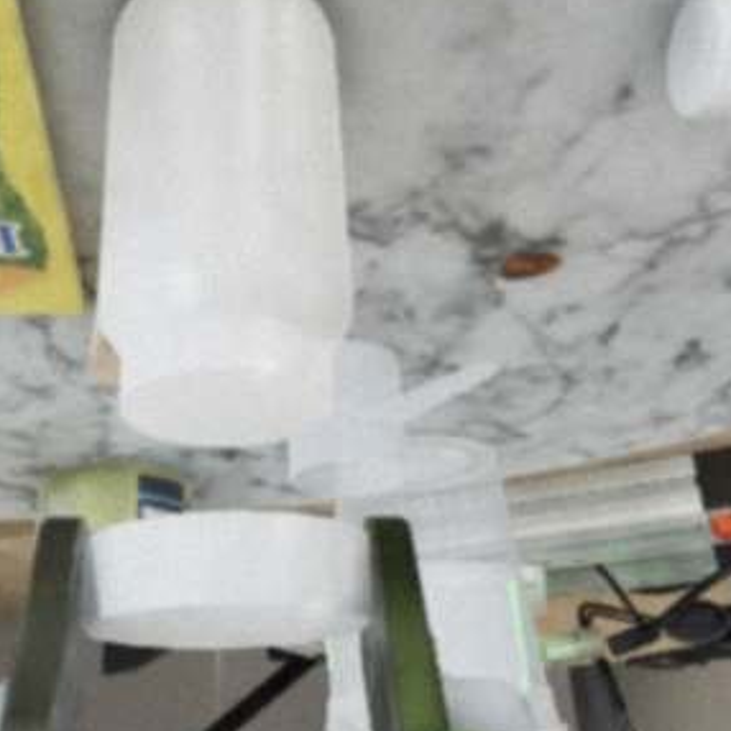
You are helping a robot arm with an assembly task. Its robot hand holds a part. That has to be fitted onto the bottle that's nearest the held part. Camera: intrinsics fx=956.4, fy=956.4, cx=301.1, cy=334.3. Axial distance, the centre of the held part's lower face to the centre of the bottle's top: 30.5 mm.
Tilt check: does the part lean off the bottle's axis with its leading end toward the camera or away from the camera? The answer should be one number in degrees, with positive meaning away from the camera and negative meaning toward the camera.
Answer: -1

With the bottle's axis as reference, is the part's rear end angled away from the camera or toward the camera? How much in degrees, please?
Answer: 1° away

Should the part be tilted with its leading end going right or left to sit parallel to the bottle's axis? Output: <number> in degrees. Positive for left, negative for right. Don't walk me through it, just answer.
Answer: 0

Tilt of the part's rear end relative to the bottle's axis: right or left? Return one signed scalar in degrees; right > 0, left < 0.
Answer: 0

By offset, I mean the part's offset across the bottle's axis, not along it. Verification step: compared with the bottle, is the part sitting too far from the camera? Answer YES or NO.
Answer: NO

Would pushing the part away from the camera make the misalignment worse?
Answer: No
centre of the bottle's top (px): (227, 411)
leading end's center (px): (229, 547)
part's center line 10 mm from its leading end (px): (229, 610)
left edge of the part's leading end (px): (83, 550)
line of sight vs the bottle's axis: 68°
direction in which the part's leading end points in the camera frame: [-0.03, -0.91, 0.42]
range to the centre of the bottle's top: 18.6 cm
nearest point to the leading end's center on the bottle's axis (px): (228, 570)
